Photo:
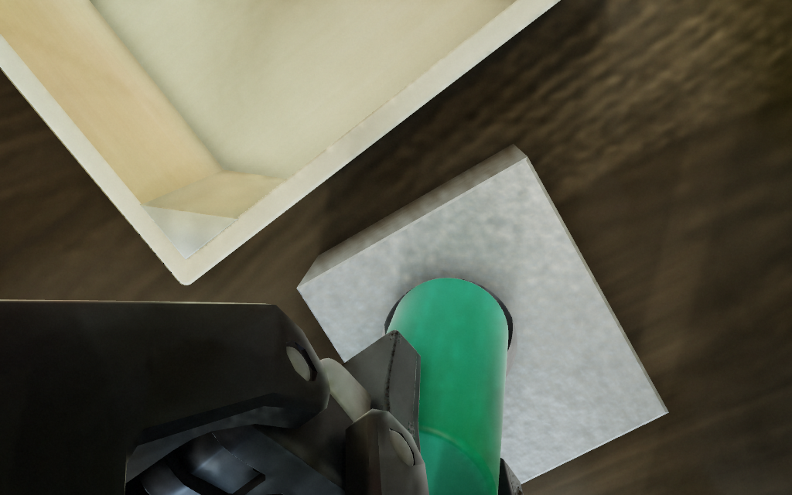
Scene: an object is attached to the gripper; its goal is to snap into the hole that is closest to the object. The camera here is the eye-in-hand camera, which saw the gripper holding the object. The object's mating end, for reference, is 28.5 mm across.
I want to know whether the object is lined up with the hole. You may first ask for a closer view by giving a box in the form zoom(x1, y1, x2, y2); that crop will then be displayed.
zoom(290, 165, 620, 495)
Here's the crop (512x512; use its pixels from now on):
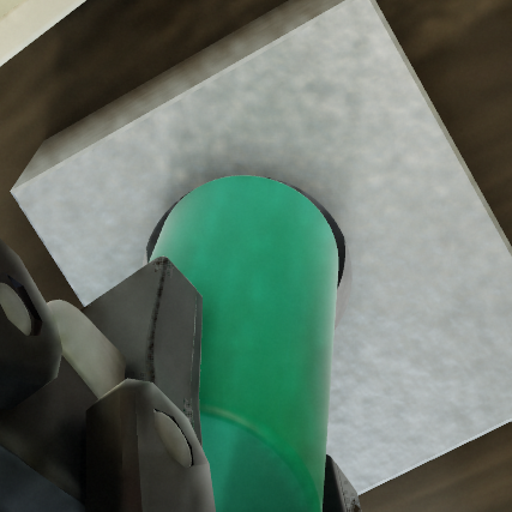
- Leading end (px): [247, 256]
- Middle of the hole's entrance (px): [246, 277]
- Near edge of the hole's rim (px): [241, 175]
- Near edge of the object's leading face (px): [242, 172]
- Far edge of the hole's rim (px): [250, 375]
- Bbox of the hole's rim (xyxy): [142, 175, 351, 374]
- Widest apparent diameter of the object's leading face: 181 px
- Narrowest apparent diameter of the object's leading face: 161 px
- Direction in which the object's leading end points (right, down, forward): [0.18, -0.35, 0.92]

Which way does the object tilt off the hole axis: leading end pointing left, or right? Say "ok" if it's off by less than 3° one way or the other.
Right

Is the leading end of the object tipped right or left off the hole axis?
Right

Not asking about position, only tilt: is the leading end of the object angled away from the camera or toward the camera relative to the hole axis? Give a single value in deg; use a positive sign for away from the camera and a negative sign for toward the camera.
-7

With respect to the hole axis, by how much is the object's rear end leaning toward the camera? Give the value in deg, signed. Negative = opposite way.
-7

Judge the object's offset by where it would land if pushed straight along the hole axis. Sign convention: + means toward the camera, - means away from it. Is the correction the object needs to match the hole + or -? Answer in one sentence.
The correction is -.

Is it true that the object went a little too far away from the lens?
No
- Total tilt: 10°
